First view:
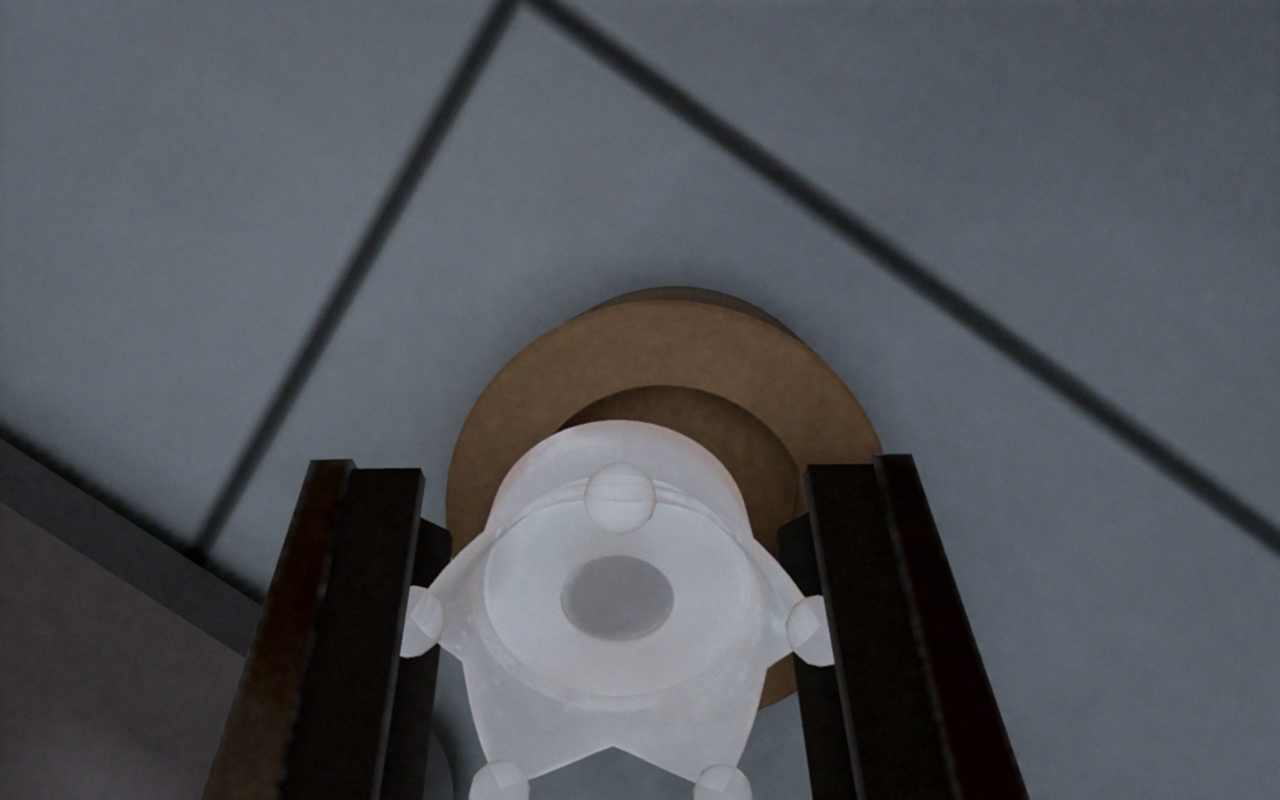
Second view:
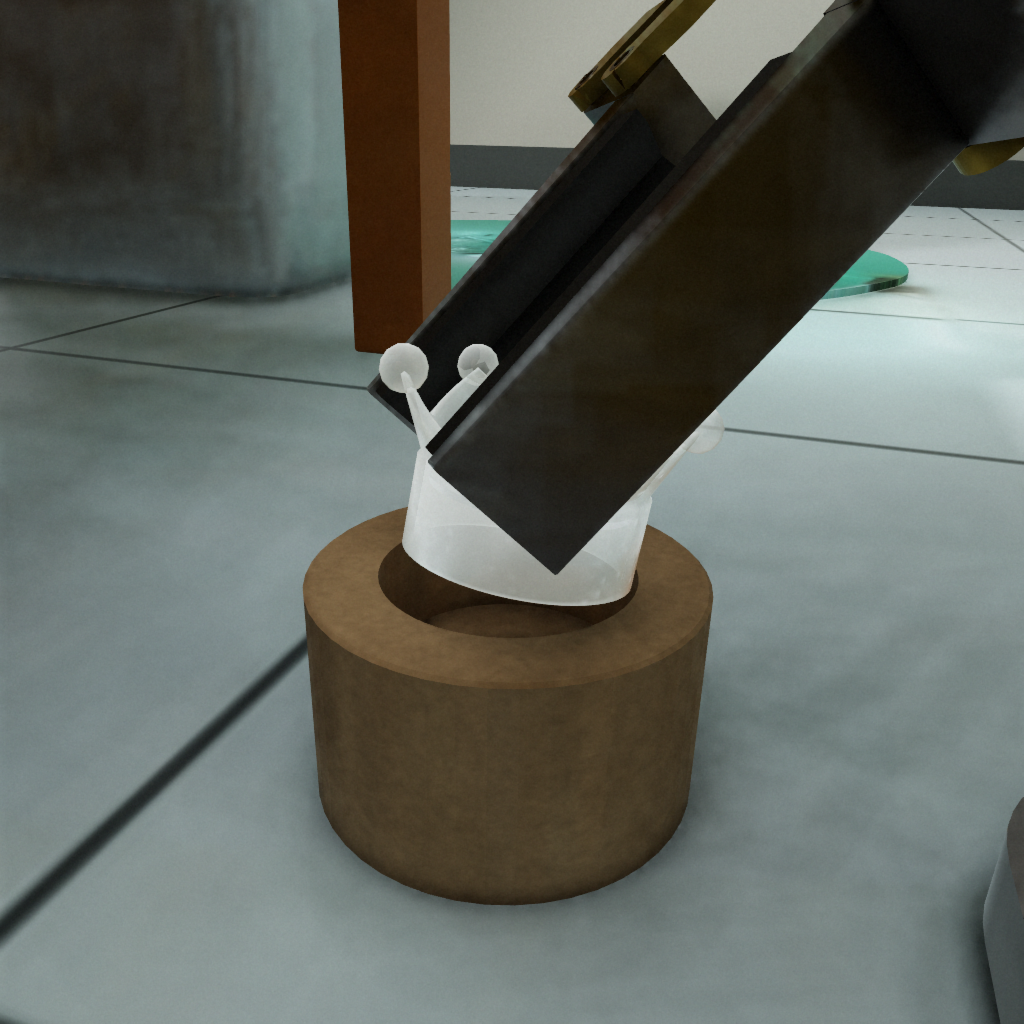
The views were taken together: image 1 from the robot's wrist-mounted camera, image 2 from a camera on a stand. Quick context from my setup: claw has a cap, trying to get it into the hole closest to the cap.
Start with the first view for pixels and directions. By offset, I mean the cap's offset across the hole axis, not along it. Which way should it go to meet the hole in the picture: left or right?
Right

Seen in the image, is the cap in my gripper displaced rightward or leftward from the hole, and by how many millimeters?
Leftward, 6.4 mm

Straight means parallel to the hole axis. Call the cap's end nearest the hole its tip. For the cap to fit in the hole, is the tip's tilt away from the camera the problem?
No

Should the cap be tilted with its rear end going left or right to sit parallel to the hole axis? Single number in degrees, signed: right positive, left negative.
-7
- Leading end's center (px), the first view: (619, 535)
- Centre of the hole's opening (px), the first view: (664, 527)
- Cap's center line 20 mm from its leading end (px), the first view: (616, 626)
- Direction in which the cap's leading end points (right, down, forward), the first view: [-0.01, -0.40, 0.92]
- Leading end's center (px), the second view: (517, 560)
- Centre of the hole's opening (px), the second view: (508, 570)
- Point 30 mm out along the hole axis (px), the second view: (512, 404)
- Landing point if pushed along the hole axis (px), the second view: (516, 587)
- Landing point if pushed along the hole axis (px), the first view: (622, 523)

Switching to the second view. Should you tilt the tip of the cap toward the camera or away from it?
away

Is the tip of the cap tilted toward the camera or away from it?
toward
